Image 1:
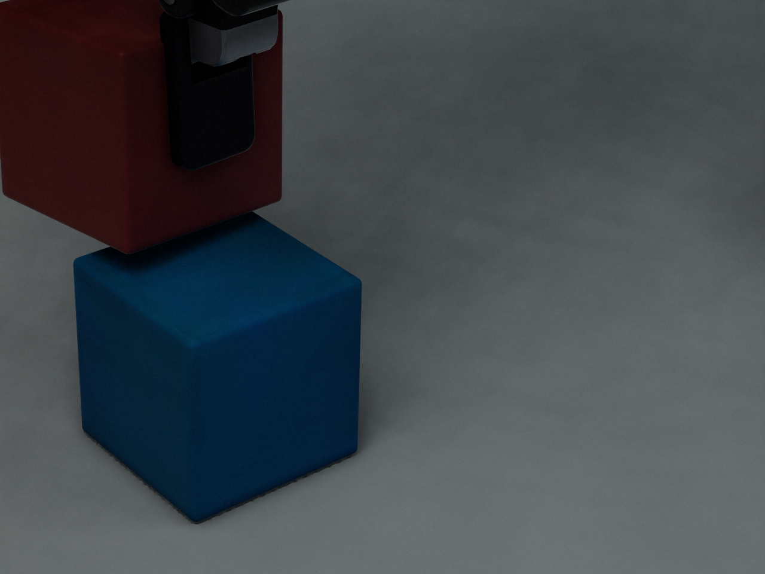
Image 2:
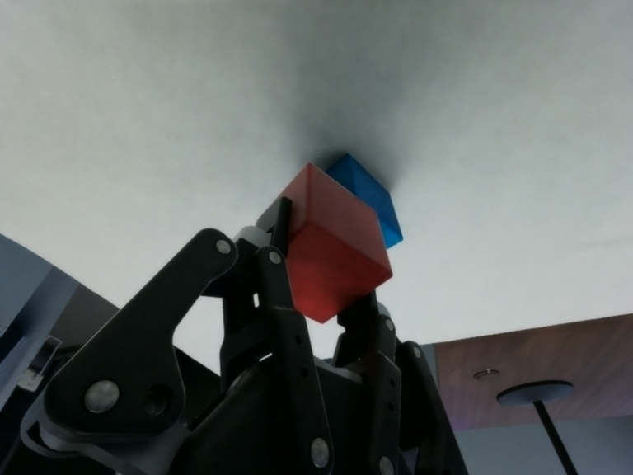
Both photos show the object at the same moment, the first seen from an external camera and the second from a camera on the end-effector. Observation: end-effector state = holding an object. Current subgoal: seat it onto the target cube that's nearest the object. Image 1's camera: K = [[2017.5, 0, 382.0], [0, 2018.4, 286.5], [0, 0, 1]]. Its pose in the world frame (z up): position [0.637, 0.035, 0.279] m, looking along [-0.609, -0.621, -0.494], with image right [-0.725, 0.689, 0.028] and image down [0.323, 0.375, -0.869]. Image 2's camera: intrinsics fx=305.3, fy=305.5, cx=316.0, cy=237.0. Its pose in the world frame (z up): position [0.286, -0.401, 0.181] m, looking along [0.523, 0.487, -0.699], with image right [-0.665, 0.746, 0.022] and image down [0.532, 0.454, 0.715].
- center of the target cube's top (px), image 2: (350, 240)
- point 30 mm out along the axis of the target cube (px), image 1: (215, 152)
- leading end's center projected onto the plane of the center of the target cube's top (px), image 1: (143, 213)
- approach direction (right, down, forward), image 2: [-0.02, -0.71, 0.70]

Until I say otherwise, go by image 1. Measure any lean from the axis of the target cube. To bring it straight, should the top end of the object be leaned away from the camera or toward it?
Lean it 5 degrees toward the camera.

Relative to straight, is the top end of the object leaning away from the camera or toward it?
It leans 5 degrees away from the camera.

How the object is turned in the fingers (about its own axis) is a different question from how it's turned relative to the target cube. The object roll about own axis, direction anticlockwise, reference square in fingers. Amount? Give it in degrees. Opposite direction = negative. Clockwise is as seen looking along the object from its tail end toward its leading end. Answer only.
2
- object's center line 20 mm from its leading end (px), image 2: (316, 239)
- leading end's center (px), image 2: (315, 216)
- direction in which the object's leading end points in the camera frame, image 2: [-0.01, -0.66, 0.75]
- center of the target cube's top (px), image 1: (216, 267)
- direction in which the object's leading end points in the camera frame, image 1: [-0.02, 0.91, 0.42]
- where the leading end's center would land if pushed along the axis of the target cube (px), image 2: (315, 211)

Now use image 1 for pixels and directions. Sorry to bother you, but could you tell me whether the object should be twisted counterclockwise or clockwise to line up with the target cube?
Clockwise

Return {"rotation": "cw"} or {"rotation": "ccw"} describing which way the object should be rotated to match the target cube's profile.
{"rotation": "cw"}

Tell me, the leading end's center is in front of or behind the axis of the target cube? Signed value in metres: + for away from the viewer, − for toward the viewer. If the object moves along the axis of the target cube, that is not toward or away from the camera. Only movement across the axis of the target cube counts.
0.0285

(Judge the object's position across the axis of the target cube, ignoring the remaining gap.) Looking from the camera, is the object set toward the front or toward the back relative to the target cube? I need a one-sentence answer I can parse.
It is set toward the back.
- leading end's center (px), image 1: (142, 199)
